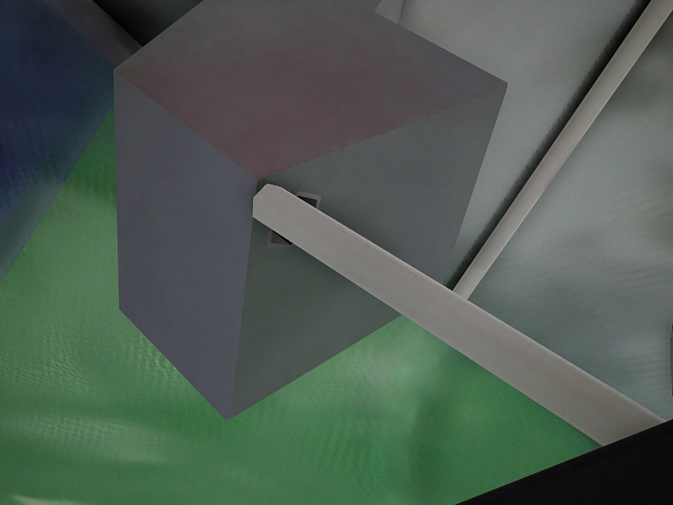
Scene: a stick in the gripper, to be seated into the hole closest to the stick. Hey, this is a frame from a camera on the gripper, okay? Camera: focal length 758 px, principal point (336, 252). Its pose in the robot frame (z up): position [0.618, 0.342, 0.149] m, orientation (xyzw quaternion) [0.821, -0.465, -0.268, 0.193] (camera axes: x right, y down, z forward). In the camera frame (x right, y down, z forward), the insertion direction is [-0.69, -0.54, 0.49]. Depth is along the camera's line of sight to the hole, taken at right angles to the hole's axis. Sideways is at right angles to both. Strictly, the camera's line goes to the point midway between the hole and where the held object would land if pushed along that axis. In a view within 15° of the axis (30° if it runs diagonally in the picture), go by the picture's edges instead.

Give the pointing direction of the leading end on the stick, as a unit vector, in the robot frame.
[-0.32, 0.82, -0.47]
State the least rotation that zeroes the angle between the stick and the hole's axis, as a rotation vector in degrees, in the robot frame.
[-1, -3, -4]
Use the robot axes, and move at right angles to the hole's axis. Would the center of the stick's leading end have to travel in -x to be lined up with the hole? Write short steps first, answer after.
Move down in the image ≈ -0.2 mm, along [-0.78, 0.15, 0.61]
Move away from the camera ≈ 9.0 mm, along [-0.58, -0.54, -0.61]
x: -0.2 × -0.78 + 9.0 × -0.58 = -5.1 mm
Final answer: yes
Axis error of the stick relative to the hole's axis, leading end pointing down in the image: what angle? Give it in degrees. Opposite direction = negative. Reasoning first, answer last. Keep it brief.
Leading end at (264, 200)
30 mm back along its center line: (518, 360)
If it were straight, that would be at (503, 387)
The difference has a component of 30.5 px up in the image
At about 12.5 px/mm, that's 30.5 / 12.5 = 2.4 mm
Its back end leans asin(2.4 / 30) = 5° that way, so its leading end points down in the image
Final answer: 5
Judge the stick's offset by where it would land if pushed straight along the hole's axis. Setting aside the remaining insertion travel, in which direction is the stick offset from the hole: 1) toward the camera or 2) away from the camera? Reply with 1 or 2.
1
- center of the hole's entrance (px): (294, 221)
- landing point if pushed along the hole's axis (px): (254, 192)
